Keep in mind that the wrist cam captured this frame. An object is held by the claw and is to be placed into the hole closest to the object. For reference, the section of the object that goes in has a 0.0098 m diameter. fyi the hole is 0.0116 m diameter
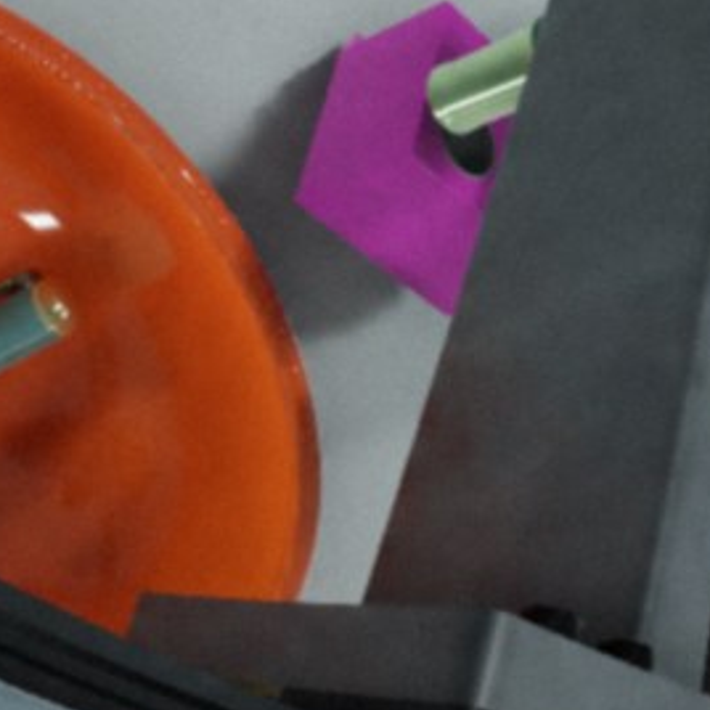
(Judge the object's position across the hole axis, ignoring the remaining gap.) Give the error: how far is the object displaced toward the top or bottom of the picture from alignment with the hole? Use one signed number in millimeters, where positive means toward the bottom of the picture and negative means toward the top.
-5.7 mm
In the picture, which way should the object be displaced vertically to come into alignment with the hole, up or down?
Down
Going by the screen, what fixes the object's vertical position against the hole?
Bring it lower
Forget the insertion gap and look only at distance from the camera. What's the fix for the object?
Move it away from the camera.
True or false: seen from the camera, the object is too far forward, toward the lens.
True
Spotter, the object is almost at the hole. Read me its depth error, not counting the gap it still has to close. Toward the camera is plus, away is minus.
+8.4 mm
